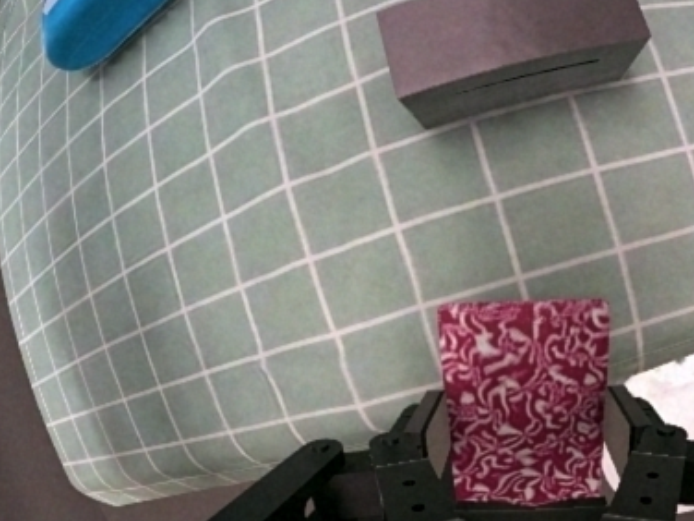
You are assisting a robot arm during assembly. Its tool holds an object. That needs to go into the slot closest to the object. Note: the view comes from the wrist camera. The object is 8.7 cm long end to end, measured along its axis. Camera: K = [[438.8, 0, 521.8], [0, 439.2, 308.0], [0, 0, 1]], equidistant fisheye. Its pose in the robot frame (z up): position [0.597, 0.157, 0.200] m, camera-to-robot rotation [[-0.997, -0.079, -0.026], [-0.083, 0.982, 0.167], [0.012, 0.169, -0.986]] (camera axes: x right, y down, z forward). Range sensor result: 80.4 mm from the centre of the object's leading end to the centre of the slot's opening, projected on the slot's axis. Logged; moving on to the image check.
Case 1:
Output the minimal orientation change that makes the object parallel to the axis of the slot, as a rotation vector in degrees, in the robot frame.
[5, 2, 14]

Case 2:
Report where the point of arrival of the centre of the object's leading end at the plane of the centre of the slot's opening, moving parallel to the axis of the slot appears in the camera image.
(456, 67)

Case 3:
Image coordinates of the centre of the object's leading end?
(523, 300)

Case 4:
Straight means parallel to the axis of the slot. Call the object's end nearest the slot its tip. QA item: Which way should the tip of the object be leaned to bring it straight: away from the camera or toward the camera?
The tip should be leaned 4° away from the camera.

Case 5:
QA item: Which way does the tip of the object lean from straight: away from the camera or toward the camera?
The tip leans 4° toward the camera.

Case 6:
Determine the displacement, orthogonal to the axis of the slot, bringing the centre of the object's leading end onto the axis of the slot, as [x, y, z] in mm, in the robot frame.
[-23.3, -8.7, -27.0]

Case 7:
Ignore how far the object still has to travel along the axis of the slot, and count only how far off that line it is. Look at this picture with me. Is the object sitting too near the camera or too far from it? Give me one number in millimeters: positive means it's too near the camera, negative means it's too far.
+28.4 mm

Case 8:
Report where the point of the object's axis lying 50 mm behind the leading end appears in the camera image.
(527, 436)

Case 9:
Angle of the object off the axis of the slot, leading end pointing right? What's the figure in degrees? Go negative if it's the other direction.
14

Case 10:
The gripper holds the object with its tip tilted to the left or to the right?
The tip is tilted to the right.

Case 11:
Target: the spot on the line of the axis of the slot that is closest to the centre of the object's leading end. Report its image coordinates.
(585, 272)

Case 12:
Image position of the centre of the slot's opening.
(528, 75)
